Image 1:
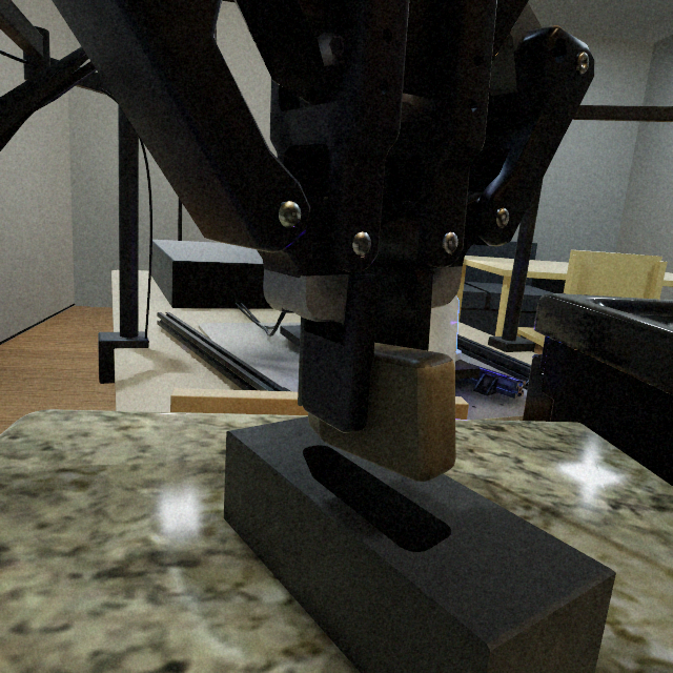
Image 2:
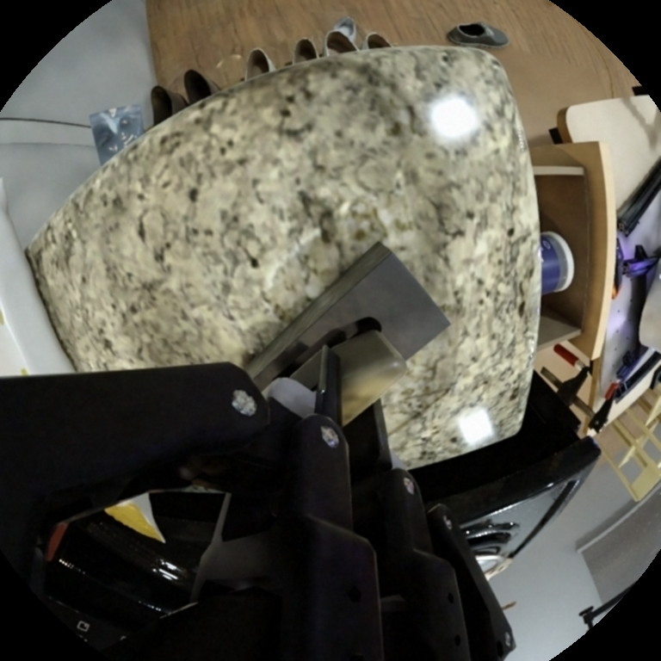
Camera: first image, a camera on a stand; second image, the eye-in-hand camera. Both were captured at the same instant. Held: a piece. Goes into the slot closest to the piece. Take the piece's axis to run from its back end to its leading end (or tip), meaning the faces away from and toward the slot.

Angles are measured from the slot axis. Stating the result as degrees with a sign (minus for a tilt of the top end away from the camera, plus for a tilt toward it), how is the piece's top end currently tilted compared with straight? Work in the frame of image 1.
-6°
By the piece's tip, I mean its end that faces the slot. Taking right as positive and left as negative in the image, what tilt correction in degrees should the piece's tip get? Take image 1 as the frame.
-7°
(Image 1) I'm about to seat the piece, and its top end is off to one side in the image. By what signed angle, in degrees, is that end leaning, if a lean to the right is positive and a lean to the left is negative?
-7°
